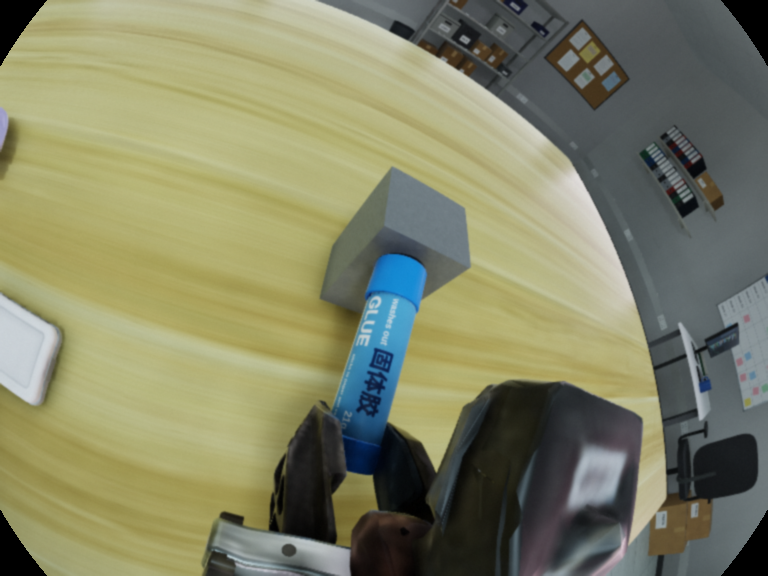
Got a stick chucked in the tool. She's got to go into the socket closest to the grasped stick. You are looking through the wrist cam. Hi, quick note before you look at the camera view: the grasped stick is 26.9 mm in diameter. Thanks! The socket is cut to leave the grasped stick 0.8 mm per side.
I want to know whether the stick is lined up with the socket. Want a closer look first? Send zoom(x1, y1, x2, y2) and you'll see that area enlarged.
zoom(240, 190, 530, 480)
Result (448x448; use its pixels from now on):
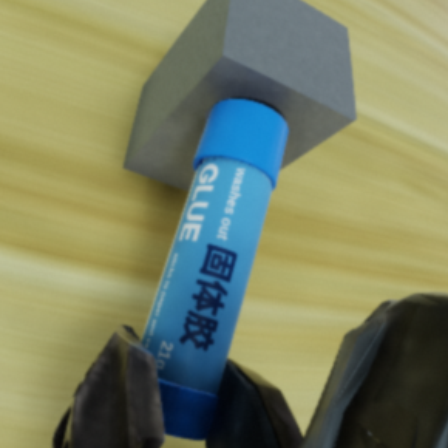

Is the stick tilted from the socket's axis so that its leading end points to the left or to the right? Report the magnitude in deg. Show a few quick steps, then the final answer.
Leading end at (249, 122)
50 mm back along its center line: (207, 266)
If it were straight, that would be at (237, 268)
The difference has a component of 30.4 px to the left
At about 3.55 px/mm, that's 30.4 / 3.55 = 8.6 mm
Its rear end leans asin(8.6 / 50) = 10° that way, so its leading end points to the right
=> Right, 10°

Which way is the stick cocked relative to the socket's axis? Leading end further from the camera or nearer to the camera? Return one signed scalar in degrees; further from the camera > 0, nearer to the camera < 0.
-4

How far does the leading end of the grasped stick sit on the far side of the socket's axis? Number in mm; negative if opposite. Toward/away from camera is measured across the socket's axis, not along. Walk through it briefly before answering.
Leading end at (249, 122), socket at (245, 122)
Gap along the axis ≈ 5.7 mm
Pushed straight in, it lands at (250, 108)
Its miss has a component of 14.7 px nearer to the camera
Scale that way ≈ 1.74 px/mm
Offset = 14.7 / 1.74 = 8.4 mm
=> -8.4
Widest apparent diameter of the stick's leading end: 80 px
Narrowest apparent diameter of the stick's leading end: 41 px
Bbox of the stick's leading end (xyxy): [211, 97, 288, 143]
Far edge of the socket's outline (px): (243, 144)
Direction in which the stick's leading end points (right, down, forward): [0.27, -0.85, 0.45]
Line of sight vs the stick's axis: 59°
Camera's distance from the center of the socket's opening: 16.6 cm
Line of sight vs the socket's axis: 54°
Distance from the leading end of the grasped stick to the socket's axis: 8.6 mm
